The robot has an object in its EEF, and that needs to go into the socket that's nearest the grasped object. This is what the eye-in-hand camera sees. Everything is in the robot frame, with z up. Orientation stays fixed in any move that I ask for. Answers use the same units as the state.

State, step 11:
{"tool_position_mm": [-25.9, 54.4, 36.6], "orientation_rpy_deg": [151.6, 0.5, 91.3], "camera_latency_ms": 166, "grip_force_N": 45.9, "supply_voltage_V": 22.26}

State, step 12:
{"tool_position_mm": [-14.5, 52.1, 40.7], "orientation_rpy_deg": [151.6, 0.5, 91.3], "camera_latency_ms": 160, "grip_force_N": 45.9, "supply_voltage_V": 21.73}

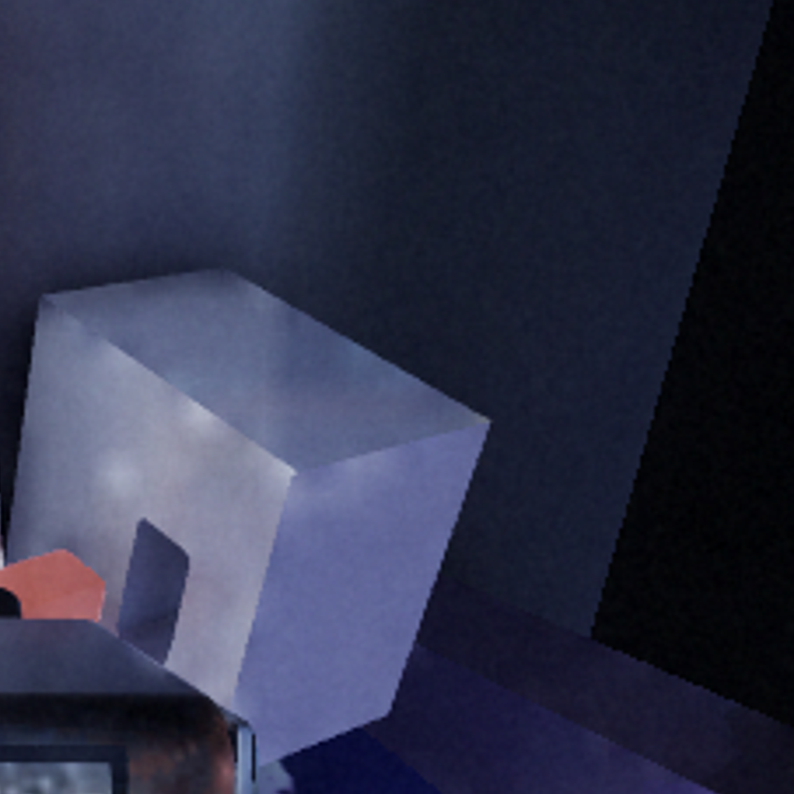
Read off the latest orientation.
[151.6, 0.5, 91.3]
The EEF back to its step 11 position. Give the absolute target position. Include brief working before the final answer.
Now at [-14.5, 52.1, 40.7]
Move by [-11.4, 2.3, -4.1]
x: -14.5 - 11.4 = -25.9
y: 52.1 + 2.3 = 54.4
z: 40.7 - 4.1 = 36.6
Answer: [-25.9, 54.4, 36.6]
